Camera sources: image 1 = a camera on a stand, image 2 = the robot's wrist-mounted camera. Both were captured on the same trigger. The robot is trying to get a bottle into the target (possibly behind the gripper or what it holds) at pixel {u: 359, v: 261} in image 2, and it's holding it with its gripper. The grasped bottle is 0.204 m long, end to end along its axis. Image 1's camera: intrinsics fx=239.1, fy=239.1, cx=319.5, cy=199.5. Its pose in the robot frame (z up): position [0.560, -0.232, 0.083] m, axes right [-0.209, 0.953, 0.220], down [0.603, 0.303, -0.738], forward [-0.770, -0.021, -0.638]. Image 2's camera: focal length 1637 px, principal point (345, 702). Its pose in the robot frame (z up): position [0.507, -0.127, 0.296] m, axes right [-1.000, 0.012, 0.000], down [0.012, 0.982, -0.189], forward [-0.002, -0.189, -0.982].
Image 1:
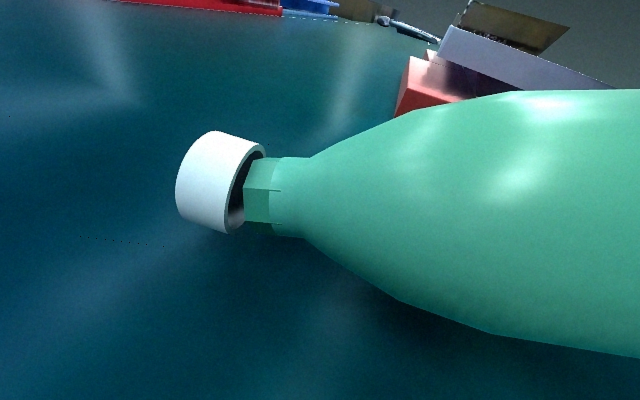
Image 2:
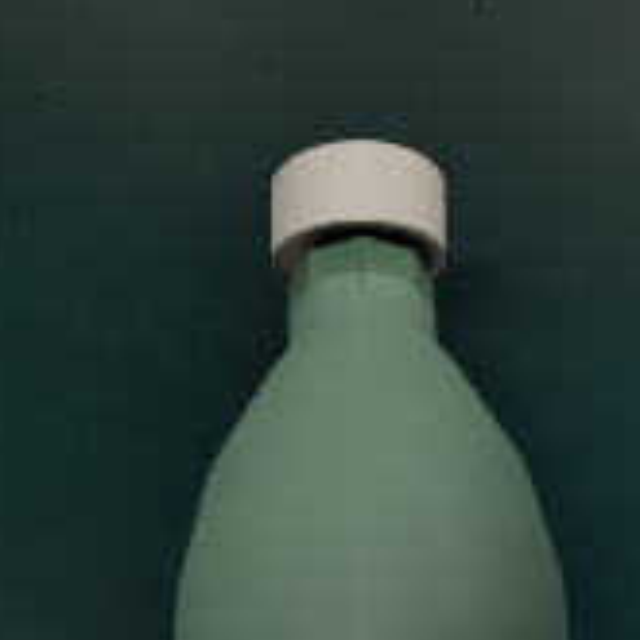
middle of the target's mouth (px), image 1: (248, 189)
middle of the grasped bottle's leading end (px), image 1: (261, 194)
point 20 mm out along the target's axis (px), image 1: (306, 208)
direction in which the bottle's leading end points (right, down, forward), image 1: [-0.98, -0.08, 0.20]
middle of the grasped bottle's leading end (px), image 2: (361, 287)
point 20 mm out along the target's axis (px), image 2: (360, 369)
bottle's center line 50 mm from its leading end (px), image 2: (367, 528)
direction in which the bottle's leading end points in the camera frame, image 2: [-0.02, -0.89, 0.46]
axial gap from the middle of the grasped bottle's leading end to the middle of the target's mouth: 5 mm
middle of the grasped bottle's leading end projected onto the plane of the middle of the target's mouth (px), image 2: (360, 262)
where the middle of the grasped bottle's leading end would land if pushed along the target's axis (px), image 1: (248, 190)
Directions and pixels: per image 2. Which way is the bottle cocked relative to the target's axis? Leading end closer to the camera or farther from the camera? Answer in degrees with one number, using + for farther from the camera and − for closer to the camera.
17
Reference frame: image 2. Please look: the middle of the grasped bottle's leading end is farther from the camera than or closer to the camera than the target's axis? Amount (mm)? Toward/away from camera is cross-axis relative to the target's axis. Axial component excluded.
0 mm
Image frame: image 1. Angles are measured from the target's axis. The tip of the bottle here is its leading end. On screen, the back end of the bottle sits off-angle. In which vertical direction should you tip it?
Down
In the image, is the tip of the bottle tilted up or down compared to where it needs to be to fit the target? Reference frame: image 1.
down
